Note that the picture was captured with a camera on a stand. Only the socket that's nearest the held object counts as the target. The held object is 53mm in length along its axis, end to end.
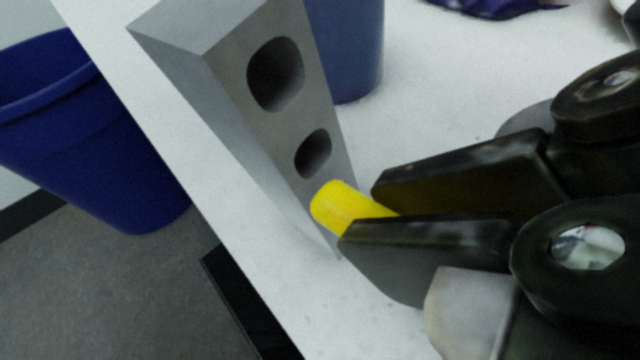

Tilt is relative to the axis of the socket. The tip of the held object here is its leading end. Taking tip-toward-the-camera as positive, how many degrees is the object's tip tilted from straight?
10 degrees
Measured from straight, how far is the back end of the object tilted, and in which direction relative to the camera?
10°, away from the camera
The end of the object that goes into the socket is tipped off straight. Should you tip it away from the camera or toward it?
away
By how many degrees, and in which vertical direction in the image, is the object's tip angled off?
2° up
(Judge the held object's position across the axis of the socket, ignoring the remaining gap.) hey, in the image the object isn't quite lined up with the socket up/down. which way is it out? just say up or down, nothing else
down
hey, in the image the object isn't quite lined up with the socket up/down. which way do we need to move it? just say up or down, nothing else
up
